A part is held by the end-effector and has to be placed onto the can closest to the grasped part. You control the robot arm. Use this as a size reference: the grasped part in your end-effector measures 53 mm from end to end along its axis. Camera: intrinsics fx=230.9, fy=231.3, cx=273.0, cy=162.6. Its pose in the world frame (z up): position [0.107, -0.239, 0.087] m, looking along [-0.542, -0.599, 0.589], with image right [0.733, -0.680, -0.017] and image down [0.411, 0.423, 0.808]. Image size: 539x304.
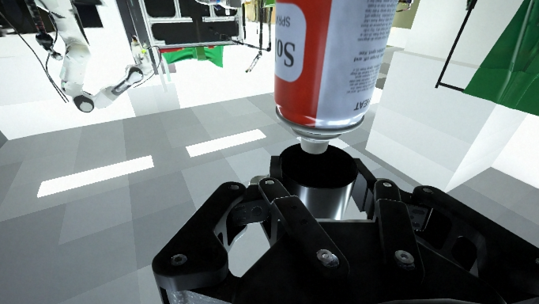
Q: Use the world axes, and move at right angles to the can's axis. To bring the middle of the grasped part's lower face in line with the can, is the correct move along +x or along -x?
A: -x
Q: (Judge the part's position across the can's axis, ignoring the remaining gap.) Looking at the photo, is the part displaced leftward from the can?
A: No
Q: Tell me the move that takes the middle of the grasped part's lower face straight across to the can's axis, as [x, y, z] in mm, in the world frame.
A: [-3.4, 1.6, 0.0]
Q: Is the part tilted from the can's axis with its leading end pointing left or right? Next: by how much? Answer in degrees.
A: 0°
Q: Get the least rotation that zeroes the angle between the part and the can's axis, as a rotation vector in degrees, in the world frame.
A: [0, 0, 0]
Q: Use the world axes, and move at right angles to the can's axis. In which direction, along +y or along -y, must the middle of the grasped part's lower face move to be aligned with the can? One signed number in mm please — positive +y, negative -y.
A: 1.6
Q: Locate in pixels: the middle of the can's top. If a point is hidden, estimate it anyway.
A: [313, 147]
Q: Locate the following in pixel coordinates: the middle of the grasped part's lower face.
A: [317, 162]
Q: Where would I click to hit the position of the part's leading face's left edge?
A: [278, 156]
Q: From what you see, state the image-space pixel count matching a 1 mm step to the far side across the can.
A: 0.8
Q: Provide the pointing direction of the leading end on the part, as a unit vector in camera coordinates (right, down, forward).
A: [0.02, -0.81, -0.59]
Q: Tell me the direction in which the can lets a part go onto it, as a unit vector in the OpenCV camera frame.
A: [0.02, -0.81, -0.59]
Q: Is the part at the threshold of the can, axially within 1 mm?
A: no
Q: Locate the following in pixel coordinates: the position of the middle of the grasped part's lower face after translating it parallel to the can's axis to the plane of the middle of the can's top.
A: [319, 148]
